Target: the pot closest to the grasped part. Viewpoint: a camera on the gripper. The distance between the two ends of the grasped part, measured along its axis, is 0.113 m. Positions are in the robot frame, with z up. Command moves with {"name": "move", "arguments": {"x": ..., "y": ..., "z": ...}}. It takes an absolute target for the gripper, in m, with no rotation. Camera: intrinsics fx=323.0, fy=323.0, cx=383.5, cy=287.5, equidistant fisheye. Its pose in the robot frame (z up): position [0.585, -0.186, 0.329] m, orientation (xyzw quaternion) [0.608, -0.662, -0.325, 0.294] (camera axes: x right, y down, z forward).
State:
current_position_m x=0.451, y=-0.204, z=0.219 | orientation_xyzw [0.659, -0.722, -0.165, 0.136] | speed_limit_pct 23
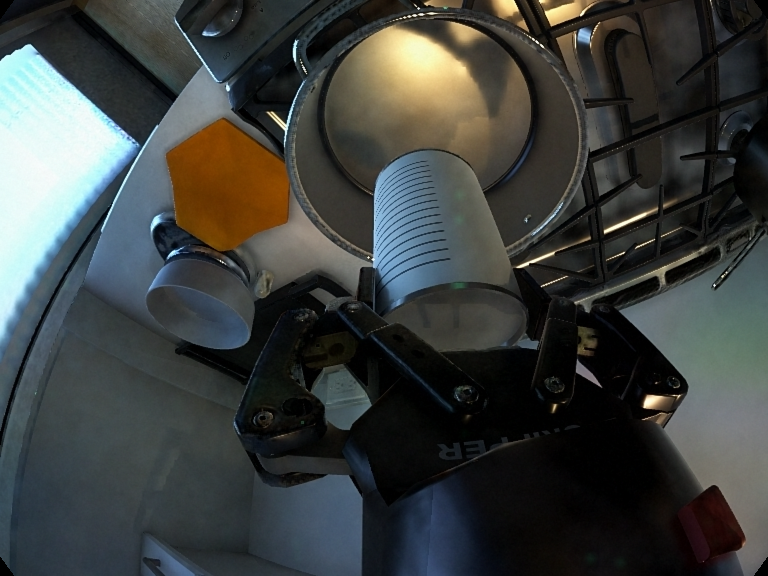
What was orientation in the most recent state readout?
[0.659, -0.722, -0.165, 0.136]

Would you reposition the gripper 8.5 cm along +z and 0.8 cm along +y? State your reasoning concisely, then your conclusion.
Now at x=0.451, y=-0.204, z=0.219
Move by x=0.000, y=0.008, z=0.085
x: 0.451 + 0.000 = 0.451
y: -0.204 + 0.008 = -0.196
z: 0.219 + 0.085 = 0.304
So: {"name": "move", "arguments": {"x": 0.451, "y": -0.196, "z": 0.304}}
